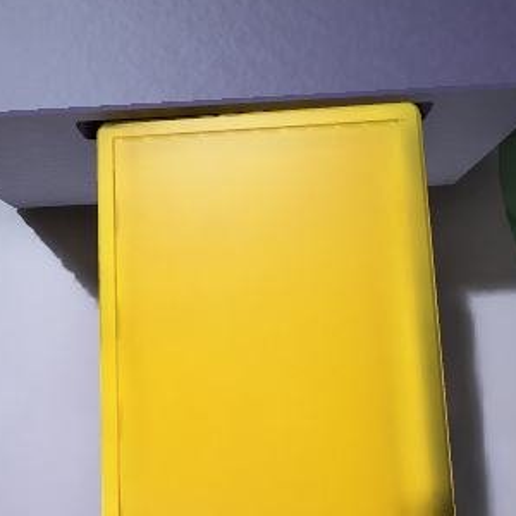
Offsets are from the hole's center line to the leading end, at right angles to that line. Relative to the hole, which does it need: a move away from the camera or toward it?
away

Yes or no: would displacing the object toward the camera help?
No
